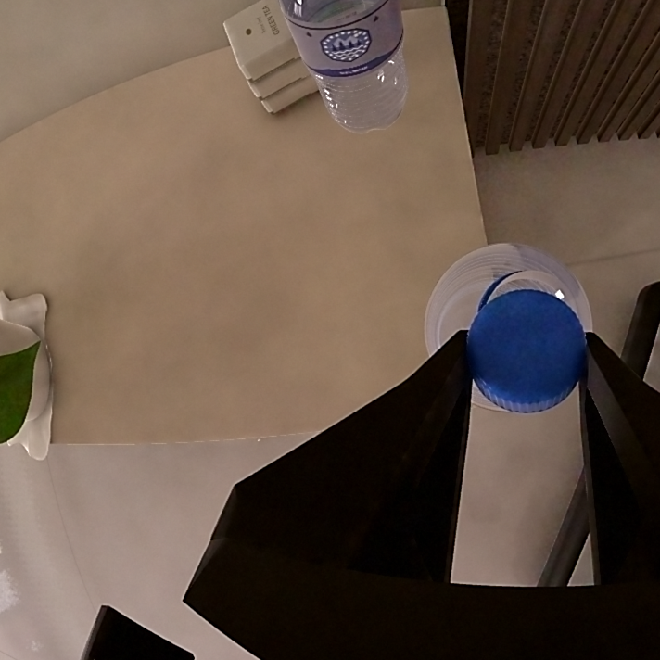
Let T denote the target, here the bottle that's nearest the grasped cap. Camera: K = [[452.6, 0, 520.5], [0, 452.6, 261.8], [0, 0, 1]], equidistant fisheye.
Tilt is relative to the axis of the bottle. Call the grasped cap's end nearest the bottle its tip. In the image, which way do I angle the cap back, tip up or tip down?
Tip up
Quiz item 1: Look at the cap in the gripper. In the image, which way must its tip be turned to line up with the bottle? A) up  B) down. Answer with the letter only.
A
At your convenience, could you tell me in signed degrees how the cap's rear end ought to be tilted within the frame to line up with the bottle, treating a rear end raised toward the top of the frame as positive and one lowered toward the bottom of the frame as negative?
-15.6°
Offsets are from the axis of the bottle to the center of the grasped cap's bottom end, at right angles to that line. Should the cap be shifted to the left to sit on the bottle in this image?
No
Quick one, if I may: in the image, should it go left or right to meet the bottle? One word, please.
right
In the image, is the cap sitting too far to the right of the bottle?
No
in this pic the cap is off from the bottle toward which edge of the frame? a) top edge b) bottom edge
b
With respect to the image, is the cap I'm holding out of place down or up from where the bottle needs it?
down
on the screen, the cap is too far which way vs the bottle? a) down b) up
a
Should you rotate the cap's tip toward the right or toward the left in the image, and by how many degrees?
Toward the left, 8.4°
